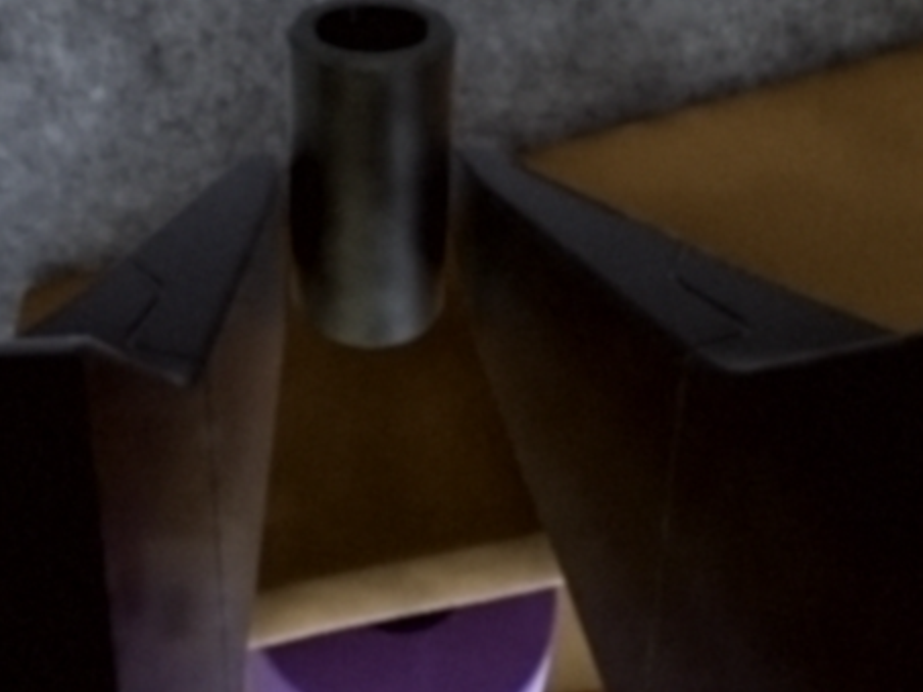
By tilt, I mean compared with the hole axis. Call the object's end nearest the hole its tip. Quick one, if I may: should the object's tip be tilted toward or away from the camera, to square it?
Away
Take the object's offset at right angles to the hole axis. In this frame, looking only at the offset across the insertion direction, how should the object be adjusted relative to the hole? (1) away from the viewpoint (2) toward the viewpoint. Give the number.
1
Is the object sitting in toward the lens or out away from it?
in
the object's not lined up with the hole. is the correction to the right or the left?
to the right
